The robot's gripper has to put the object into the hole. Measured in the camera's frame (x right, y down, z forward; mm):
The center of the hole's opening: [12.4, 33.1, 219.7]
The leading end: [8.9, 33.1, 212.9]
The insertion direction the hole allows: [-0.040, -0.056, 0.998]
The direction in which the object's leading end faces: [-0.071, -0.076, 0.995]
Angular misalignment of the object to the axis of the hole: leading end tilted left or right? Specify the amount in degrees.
Left, 2°
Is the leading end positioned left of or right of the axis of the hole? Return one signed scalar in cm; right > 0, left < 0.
-0.39
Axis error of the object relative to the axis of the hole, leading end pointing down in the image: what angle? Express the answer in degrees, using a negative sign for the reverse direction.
-1
